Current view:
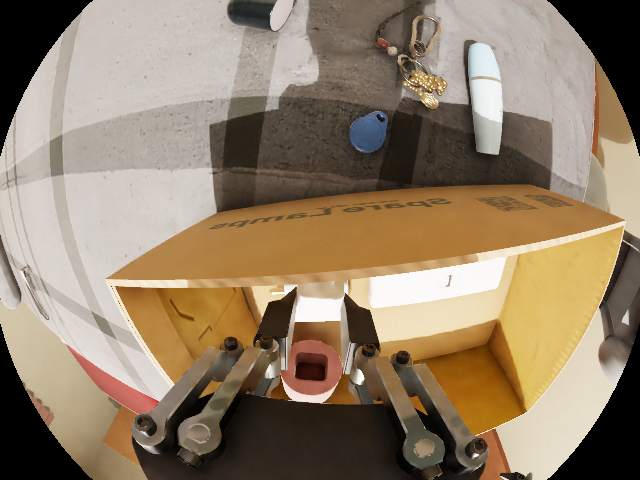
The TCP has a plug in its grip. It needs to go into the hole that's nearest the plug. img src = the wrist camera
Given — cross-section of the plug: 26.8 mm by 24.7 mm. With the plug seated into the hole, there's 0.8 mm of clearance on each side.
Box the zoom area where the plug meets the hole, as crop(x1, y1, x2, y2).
crop(240, 230, 400, 390)
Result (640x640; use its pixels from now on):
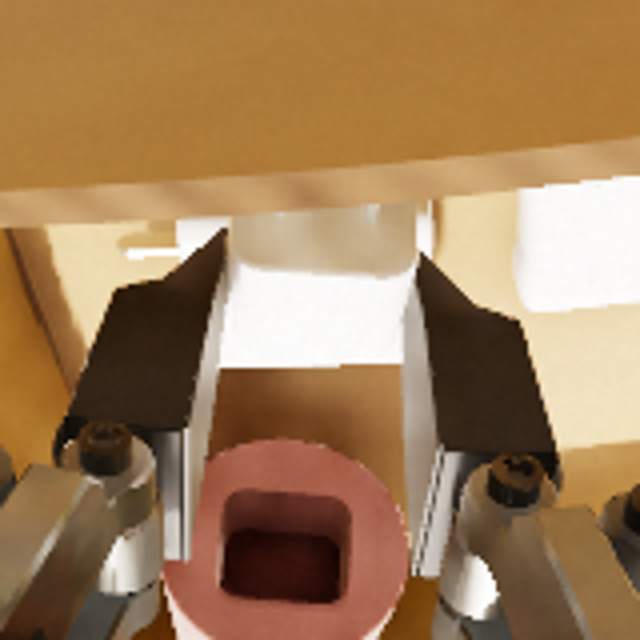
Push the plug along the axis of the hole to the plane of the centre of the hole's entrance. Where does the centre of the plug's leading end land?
[293, 467]
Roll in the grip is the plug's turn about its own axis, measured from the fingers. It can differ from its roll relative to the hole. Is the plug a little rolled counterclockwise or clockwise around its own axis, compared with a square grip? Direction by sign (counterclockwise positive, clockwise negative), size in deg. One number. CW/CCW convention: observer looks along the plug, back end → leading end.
1
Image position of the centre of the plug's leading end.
[316, 293]
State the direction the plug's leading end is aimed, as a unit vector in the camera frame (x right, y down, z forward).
[-0.05, 0.70, 0.72]
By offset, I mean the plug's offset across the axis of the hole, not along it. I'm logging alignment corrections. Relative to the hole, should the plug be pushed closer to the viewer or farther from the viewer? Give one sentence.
It should be pushed closer to the viewer.
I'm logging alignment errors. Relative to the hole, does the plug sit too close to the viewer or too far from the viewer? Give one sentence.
It sits too far from the viewer.
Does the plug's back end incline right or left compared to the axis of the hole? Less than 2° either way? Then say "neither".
neither
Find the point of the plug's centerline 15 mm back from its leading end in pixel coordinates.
[320, 247]
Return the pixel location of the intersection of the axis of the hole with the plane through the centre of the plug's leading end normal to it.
[304, 395]
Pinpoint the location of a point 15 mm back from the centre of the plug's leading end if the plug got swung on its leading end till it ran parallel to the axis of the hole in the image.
[323, 237]
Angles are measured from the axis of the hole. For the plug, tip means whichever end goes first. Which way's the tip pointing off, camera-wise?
Away from the camera.
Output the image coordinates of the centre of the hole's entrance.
[284, 545]
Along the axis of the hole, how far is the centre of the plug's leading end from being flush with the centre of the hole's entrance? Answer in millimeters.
Can't tell exactly at this size: roughly 64 to 86 mm. A closer look would settle it.
